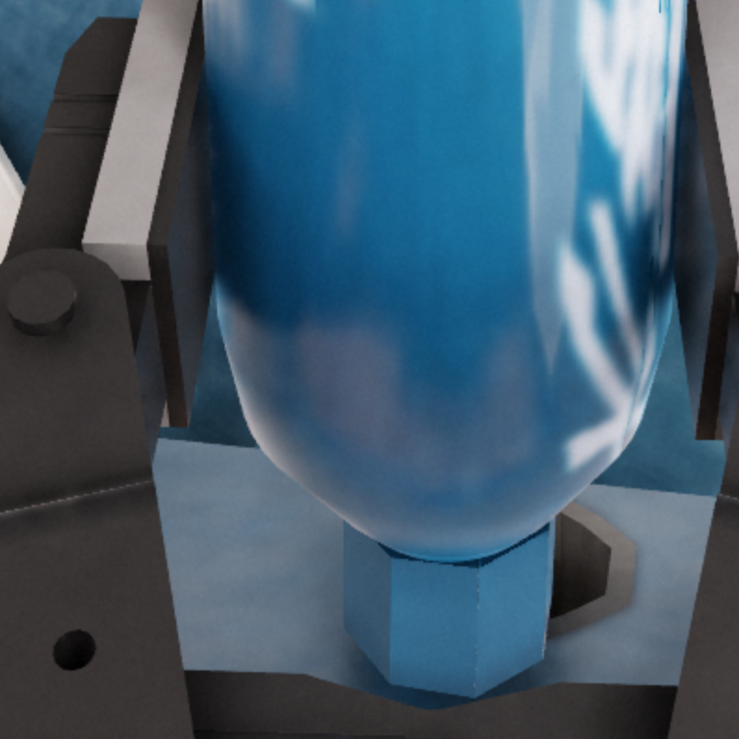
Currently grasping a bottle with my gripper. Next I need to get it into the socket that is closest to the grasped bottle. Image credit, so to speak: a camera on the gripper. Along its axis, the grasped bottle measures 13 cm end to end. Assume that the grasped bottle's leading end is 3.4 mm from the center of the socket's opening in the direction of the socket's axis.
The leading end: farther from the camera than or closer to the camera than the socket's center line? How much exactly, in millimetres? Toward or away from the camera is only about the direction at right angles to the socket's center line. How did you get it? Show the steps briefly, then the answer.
Leading end at [449, 612], socket at [509, 559]
Gap along the axis ≈ 3.4 mm
Pushed straight in, it lands at [448, 643]
Its miss has a component of 86.2 px closer to the camera
Scale that way ≈ 5.59 px/mm
Offset = 86.2 / 5.59 = 15.4 mm
Answer: Closer, 15.4 mm

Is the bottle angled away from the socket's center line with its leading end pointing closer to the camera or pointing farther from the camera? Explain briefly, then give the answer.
If it were straight, the bottle would be seen about 57° from end-on
It's seen about 45° from end-on
Its rear end leans 57 - 45 = 12° closer to the camera, so its leading end points farther from the camera
Answer: Farther
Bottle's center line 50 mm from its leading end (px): [449, 190]
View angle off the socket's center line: 58 degrees
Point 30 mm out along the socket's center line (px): [512, 302]
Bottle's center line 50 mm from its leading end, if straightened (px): [453, 140]
